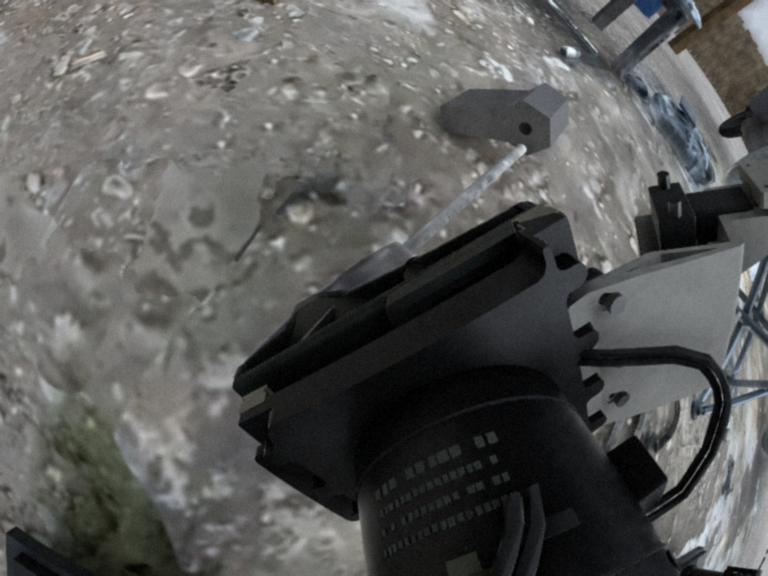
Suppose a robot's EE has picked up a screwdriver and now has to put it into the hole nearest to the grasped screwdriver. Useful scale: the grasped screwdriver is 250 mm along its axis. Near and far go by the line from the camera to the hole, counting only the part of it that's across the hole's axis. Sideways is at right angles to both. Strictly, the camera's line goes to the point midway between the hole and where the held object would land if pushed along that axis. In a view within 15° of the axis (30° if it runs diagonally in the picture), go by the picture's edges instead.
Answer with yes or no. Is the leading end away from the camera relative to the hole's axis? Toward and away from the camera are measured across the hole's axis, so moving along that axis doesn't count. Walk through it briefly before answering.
Leading end at [521, 148], hole at [525, 128]
Gap along the axis ≈ 9.9 mm
Pushed straight in, it lands at [526, 143]
Its miss has a component of 10.2 px away from the camera
Scale that way ≈ 1.03 px/mm
Offset = 10.2 / 1.03 = 9.9 mm
So: Yes
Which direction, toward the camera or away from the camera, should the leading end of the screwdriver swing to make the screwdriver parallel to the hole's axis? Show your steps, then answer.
If it were straight, the screwdriver would be seen about 33° from end-on
It's seen about 39° from end-on
Its back end leans 39 - 33 = 6° away from the camera, so its leading end points toward the camera
So: Away
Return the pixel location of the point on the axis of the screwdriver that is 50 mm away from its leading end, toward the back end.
[487, 177]
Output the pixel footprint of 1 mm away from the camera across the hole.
1.0
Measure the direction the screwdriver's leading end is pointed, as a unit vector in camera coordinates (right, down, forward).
[0.70, -0.64, 0.32]
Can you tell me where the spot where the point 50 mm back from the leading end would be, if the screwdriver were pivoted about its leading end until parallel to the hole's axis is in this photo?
[495, 177]
